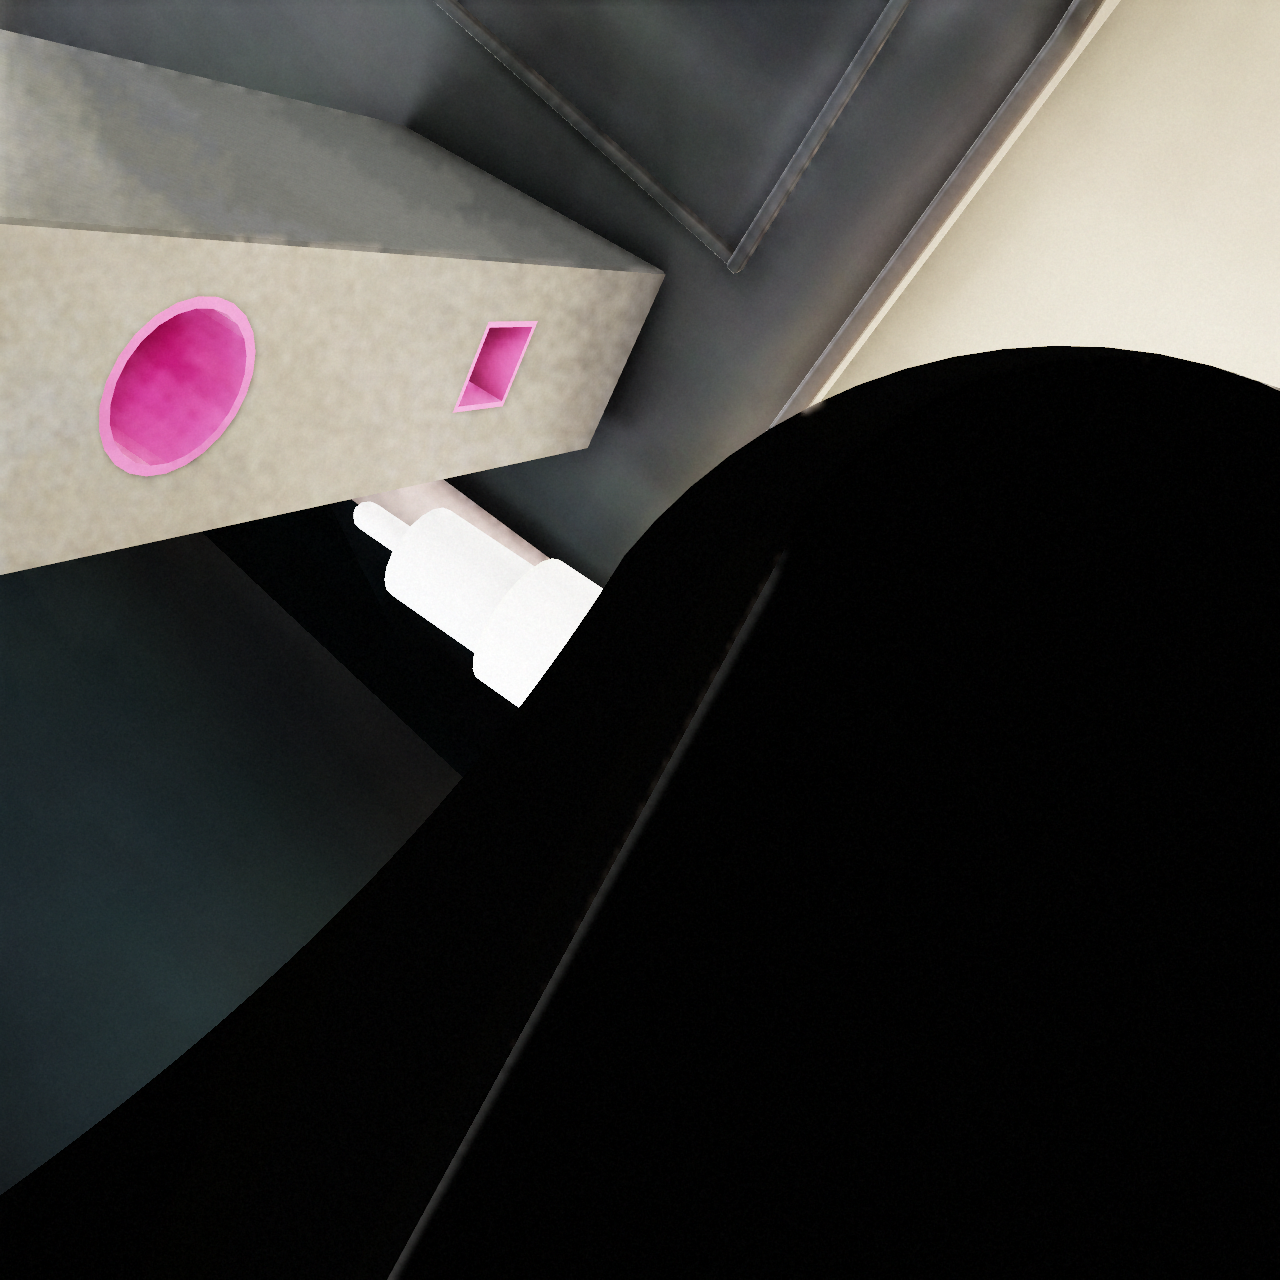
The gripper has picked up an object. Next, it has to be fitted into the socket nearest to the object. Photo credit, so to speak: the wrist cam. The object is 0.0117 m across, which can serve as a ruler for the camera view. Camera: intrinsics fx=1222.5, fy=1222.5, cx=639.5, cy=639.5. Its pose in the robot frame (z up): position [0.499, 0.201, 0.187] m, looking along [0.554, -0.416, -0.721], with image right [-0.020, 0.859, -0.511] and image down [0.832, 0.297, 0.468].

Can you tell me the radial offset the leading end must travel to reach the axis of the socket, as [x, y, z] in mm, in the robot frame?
[-3.1, 1.0, 2.9]
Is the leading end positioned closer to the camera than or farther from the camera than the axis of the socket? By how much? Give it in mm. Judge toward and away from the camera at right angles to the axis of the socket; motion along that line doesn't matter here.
Farther, 4.4 mm
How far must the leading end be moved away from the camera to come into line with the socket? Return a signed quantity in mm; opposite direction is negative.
-4.4
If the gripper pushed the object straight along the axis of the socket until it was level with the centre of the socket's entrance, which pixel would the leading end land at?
[206, 408]
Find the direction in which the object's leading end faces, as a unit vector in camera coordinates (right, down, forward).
[-0.80, -0.53, 0.26]
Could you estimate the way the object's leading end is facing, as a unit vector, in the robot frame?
[-0.28, -0.96, -0.03]
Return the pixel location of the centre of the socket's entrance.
[181, 388]
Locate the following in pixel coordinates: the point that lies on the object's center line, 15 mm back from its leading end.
[492, 601]
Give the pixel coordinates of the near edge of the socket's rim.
[130, 355]
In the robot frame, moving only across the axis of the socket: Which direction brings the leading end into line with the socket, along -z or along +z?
+z
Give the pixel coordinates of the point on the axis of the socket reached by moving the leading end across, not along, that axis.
[337, 492]
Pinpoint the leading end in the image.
[357, 509]
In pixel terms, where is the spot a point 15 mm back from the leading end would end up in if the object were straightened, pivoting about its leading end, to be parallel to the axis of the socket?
[494, 600]
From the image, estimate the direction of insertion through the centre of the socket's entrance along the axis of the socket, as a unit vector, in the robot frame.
[-0.30, -0.96, 0.00]
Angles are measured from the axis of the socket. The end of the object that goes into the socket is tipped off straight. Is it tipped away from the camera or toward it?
away
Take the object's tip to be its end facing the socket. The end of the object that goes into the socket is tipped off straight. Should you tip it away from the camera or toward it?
toward
